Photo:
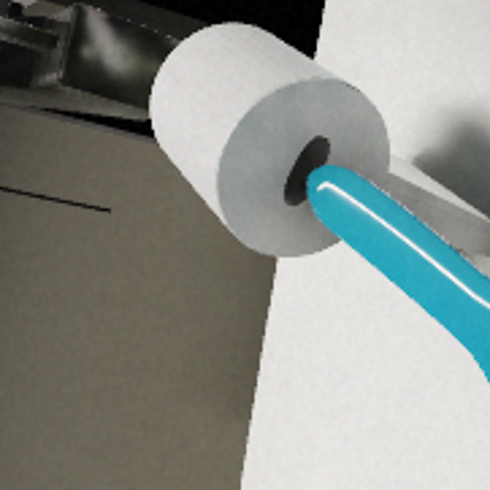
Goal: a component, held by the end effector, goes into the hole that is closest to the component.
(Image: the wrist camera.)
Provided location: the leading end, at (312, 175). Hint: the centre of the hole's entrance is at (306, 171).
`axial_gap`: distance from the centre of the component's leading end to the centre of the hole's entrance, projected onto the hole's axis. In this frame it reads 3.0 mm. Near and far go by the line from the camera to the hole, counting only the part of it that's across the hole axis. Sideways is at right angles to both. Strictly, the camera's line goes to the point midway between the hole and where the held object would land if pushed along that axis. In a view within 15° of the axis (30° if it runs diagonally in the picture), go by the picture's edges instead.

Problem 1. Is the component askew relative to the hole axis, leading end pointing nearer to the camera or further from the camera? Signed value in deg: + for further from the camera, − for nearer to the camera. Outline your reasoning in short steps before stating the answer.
Leading end at (312, 175)
30 mm back along its center line: (425, 269)
If it were straight, that would be at (388, 240)
The difference has a component of 58.4 px further from the camera
At about 4.49 px/mm, that's 58.4 / 4.49 = 13.0 mm
Its tail end leans asin(13.0 / 30) = 26° that way, so its leading end points nearer to the camera
=> -26
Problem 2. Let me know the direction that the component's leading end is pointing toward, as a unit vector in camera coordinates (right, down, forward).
[-0.71, -0.53, 0.46]
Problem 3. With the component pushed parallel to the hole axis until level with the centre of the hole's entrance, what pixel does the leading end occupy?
(306, 169)
